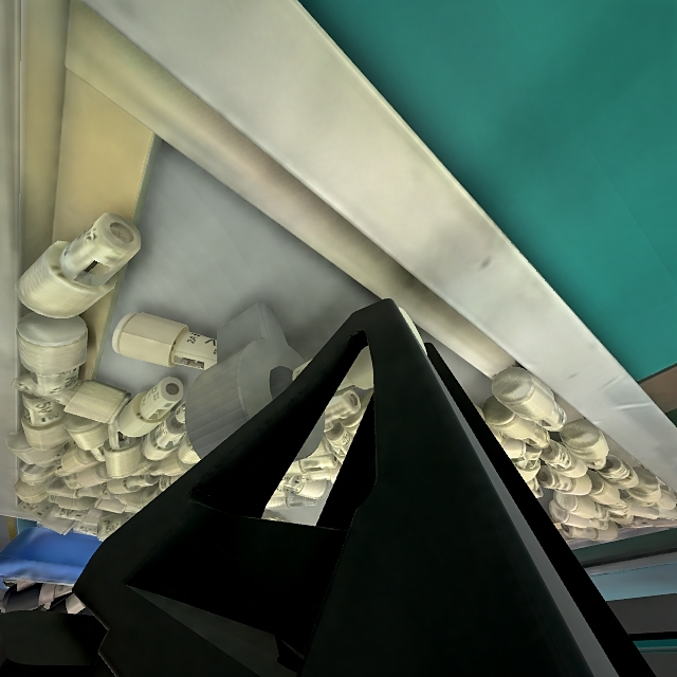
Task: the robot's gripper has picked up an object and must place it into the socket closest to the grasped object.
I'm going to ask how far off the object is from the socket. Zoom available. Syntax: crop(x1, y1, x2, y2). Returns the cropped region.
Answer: crop(210, 240, 430, 460)
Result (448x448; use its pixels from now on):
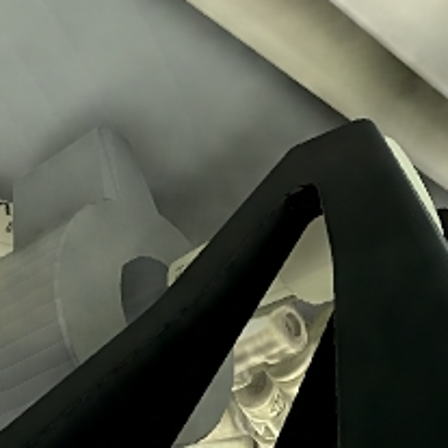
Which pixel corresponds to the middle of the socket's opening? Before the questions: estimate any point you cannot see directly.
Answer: [160, 311]
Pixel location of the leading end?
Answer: [189, 298]
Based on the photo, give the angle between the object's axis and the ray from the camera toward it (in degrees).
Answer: 55°
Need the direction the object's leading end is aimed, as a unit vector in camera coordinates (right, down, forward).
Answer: [-0.80, 0.44, 0.41]
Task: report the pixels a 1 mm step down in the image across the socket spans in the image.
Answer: 5.4
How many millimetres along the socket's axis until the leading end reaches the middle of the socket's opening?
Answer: 6 mm
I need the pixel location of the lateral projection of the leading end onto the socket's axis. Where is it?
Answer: [188, 298]
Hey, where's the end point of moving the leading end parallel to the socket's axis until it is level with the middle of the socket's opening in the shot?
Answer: [162, 311]
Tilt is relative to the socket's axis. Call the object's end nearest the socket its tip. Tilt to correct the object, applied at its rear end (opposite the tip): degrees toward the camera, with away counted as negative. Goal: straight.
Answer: -3°
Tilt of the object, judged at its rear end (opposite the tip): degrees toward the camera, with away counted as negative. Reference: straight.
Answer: 3°
